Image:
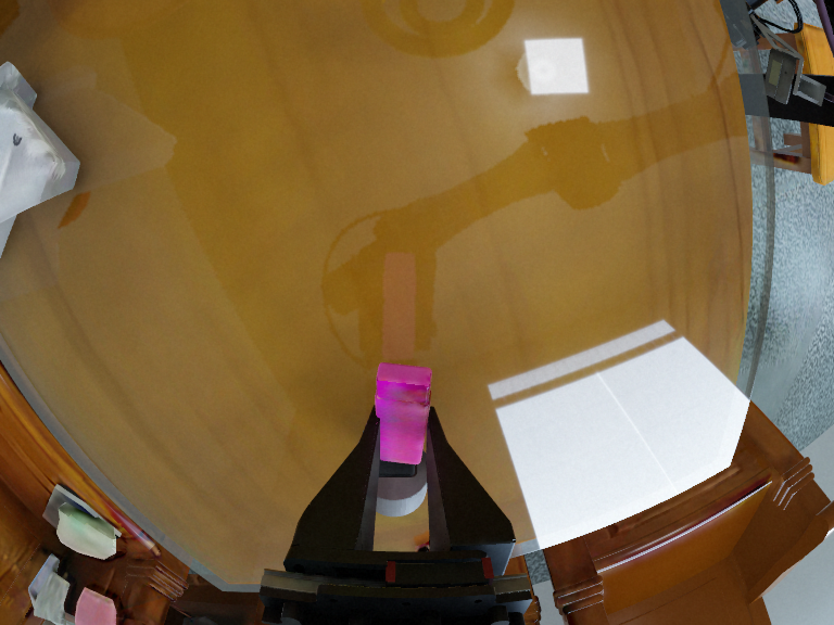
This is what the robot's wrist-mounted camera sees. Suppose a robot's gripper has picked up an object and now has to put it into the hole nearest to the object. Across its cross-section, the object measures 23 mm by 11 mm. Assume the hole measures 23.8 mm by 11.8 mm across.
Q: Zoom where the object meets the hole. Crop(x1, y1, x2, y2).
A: crop(320, 360, 480, 520)
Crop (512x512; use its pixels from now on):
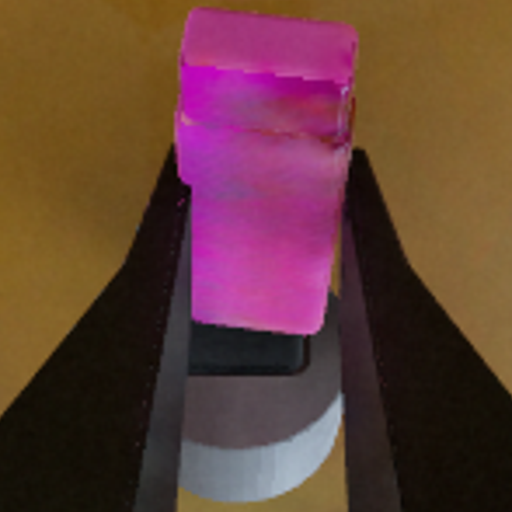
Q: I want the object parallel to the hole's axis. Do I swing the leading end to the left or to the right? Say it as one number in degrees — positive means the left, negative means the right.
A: 0
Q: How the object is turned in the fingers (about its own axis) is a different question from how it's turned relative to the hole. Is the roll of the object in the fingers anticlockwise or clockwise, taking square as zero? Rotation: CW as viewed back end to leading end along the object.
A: Clockwise
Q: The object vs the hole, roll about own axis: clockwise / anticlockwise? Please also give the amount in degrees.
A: Clockwise, 8°
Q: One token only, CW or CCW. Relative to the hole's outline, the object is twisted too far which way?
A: CW
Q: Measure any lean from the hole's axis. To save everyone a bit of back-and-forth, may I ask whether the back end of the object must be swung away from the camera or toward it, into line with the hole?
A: Away
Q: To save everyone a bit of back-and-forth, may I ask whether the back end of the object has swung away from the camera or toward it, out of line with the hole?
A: Toward
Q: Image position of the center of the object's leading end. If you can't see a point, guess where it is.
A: (256, 305)
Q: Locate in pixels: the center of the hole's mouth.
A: (235, 342)
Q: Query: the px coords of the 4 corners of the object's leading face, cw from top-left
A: (196, 270), (323, 286), (318, 339), (187, 323)
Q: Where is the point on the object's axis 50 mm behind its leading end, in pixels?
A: (263, 161)
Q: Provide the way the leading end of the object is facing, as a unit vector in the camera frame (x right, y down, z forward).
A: [-0.06, 0.70, 0.71]
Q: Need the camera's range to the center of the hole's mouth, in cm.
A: 22.7 cm
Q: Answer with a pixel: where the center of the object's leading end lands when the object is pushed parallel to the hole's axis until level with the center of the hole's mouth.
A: (255, 334)
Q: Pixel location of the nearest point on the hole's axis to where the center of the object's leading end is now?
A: (235, 314)
